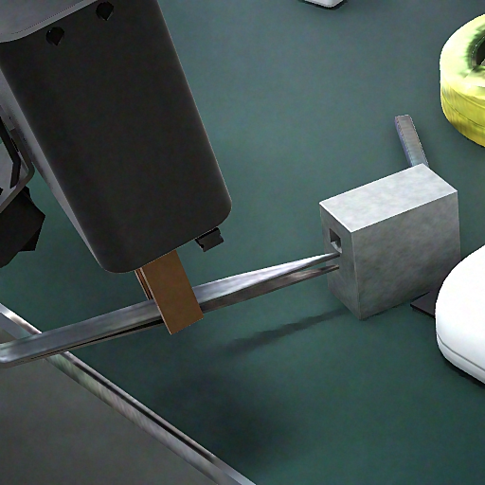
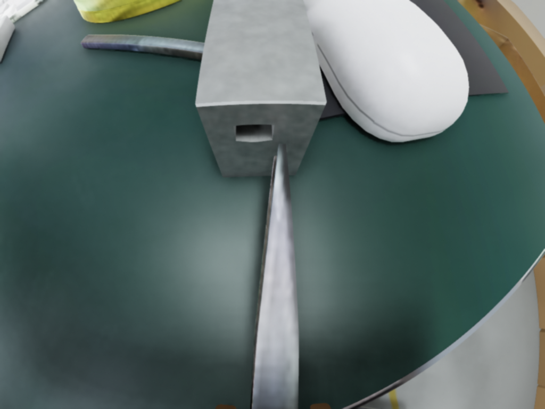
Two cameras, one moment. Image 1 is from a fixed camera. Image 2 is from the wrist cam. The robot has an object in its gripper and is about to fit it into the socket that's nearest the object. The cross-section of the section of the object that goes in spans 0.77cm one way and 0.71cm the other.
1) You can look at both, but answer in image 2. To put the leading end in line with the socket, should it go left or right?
Left

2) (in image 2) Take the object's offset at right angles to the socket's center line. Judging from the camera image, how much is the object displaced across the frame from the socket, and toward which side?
5.7 mm toward the right

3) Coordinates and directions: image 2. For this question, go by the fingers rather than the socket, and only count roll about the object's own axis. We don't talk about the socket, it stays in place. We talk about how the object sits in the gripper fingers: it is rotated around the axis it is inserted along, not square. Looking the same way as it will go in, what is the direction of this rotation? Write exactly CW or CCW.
CW

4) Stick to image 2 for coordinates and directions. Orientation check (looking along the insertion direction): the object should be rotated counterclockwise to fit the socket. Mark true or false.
True

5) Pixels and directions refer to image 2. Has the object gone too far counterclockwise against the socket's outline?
No

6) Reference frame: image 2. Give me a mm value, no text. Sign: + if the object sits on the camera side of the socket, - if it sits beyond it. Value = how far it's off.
-4.7

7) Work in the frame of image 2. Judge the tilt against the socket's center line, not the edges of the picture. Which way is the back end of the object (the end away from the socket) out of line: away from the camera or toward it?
Toward it

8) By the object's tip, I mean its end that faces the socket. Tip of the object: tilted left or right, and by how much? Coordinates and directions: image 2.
Right by 4°

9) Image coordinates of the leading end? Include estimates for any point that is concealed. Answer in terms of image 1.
[338, 260]

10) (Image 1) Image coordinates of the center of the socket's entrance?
[335, 241]

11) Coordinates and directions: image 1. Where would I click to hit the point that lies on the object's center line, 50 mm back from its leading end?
[213, 296]

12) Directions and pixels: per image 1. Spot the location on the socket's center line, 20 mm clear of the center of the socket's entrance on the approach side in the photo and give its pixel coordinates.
[288, 259]

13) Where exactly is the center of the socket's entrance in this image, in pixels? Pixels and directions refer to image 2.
[254, 133]

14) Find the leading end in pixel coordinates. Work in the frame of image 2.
[279, 151]

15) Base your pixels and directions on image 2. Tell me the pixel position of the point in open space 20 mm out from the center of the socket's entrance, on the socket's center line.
[256, 223]

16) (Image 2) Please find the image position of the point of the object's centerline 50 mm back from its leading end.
[274, 374]

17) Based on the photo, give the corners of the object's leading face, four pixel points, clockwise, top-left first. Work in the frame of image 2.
[278, 143], [286, 144], [280, 158], [273, 157]

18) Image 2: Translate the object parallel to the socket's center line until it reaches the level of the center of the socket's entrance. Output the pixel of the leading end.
[279, 142]

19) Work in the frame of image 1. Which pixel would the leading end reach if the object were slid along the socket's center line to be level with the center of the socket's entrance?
[344, 258]

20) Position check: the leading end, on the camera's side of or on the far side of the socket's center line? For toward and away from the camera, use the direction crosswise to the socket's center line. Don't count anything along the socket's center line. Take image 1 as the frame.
Camera's side

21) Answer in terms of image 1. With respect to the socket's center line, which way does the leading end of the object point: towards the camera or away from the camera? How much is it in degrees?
Towards, 2°

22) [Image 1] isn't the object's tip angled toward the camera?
yes
